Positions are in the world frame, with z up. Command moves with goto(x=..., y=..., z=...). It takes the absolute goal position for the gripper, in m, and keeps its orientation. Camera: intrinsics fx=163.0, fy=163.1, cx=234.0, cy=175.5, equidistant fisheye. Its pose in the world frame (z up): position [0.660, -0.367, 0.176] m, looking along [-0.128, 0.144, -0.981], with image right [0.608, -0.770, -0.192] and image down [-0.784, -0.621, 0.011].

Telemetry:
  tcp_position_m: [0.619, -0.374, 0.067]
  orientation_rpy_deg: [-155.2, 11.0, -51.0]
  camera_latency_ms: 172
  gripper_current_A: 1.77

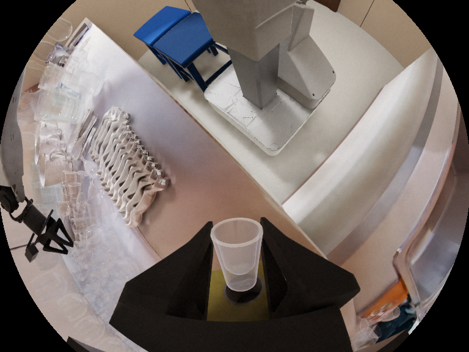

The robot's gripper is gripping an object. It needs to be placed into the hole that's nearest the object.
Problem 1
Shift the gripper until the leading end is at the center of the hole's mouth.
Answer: goto(x=0.616, y=-0.380, z=0.069)

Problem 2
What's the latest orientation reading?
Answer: [-155.2, 11.0, -51.0]
